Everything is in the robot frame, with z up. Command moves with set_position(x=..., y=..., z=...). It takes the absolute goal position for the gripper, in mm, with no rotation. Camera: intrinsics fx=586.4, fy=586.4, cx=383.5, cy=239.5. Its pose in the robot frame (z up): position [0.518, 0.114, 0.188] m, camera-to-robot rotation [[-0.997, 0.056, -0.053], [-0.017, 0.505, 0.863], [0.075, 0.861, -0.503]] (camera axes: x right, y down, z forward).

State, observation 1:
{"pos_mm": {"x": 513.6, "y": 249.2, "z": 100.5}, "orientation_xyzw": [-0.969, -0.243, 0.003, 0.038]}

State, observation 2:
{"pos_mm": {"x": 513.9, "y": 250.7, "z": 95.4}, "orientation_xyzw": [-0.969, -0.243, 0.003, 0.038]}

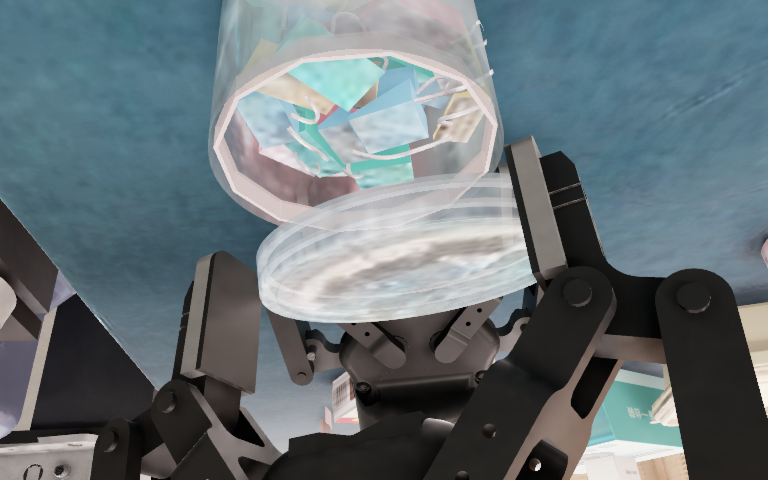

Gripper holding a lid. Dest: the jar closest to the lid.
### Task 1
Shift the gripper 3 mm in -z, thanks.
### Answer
set_position(x=513.9, y=250.7, z=92.4)

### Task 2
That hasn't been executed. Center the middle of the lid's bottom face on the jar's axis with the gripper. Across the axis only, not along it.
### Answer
set_position(x=530.5, y=240.9, z=95.4)

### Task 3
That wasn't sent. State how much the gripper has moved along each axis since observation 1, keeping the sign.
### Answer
{"x": 0.3, "y": 1.5, "z": -5.1}
